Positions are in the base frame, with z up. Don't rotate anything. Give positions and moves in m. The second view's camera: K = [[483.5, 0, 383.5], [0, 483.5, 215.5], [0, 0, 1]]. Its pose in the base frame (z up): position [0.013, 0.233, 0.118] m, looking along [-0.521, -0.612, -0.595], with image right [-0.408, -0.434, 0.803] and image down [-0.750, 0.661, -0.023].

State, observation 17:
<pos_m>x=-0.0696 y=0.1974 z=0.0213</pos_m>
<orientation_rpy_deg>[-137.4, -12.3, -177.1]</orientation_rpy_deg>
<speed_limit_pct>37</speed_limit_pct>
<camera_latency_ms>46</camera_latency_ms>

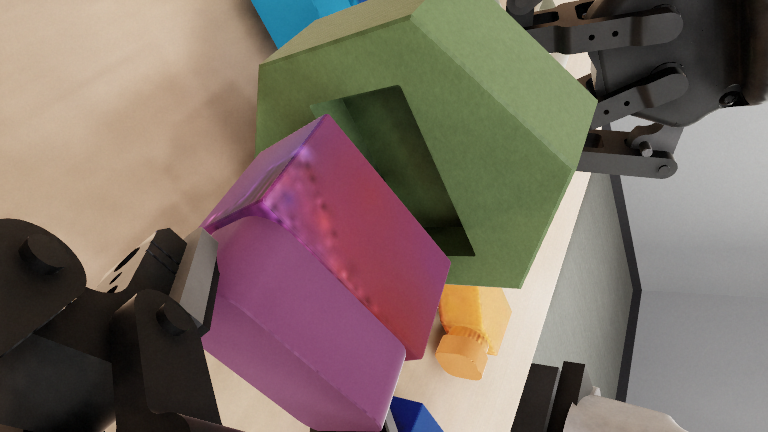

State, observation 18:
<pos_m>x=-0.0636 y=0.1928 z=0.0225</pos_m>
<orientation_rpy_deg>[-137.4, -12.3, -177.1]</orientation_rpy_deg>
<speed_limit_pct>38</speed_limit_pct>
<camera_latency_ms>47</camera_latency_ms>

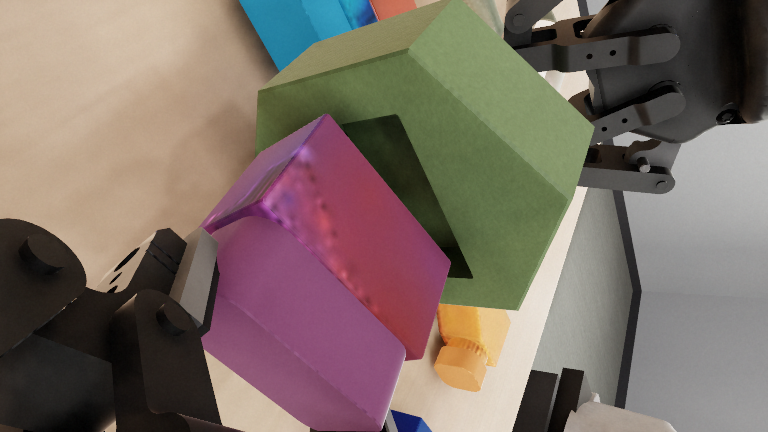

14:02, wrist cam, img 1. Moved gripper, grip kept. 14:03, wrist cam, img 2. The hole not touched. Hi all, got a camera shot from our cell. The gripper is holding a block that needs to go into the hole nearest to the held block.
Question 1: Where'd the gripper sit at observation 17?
x=-0.0696 y=0.1974 z=0.0213
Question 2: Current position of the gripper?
x=-0.0636 y=0.1928 z=0.0225
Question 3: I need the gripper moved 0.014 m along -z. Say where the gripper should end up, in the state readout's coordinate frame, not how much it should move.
x=-0.0636 y=0.1928 z=0.0085
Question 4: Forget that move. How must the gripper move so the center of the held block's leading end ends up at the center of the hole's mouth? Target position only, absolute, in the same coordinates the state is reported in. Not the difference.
x=-0.0710 y=0.1847 z=0.0285
